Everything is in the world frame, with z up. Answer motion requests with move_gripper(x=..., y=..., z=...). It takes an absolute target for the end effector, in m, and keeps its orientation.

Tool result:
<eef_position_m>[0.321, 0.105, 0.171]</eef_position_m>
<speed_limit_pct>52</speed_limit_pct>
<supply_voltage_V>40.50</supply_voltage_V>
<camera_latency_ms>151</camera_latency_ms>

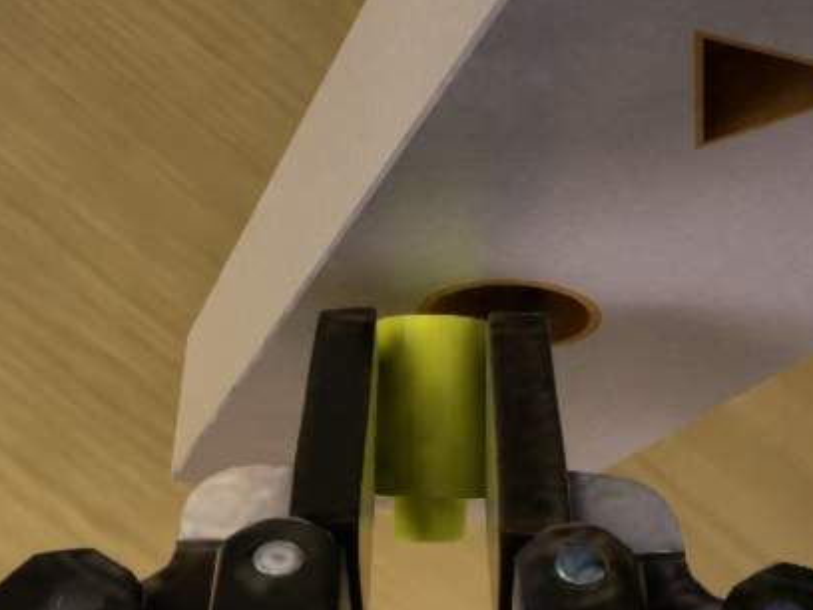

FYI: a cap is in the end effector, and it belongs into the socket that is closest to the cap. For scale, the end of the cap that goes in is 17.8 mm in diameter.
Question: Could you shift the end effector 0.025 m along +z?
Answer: move_gripper(x=0.321, y=0.105, z=0.196)
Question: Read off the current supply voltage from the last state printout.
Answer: 40.50 V
